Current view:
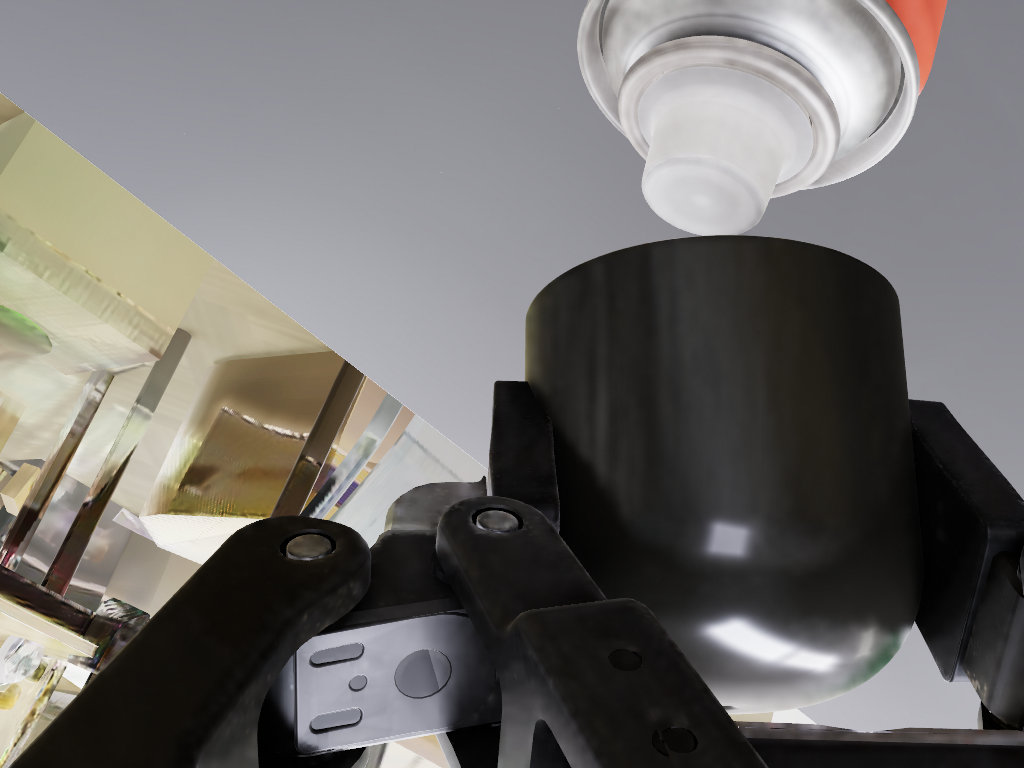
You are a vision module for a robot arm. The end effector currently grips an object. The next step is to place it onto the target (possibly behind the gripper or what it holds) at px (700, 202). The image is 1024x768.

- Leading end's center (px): (708, 324)
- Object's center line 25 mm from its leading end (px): (714, 493)
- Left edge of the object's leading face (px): (525, 320)
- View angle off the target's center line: 54 degrees
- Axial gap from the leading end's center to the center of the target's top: 12.5 mm
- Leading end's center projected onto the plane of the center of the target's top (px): (729, 253)
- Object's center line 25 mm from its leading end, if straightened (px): (661, 479)

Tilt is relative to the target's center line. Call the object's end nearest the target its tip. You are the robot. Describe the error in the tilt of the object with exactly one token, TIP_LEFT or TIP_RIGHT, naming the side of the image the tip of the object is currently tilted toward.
TIP_LEFT

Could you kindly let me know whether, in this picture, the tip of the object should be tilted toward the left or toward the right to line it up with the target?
The tip should be tilted toward the right.

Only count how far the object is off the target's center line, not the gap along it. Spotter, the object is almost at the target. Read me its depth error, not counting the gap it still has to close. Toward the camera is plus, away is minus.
-10.2 mm

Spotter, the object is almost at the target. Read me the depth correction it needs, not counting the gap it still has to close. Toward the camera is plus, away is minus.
+10.2 mm

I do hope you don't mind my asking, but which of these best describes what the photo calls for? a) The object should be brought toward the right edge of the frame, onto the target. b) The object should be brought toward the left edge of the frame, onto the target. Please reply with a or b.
b

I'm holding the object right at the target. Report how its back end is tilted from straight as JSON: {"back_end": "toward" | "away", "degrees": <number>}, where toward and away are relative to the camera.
{"back_end": "away", "degrees": 4}

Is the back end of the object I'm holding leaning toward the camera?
No.
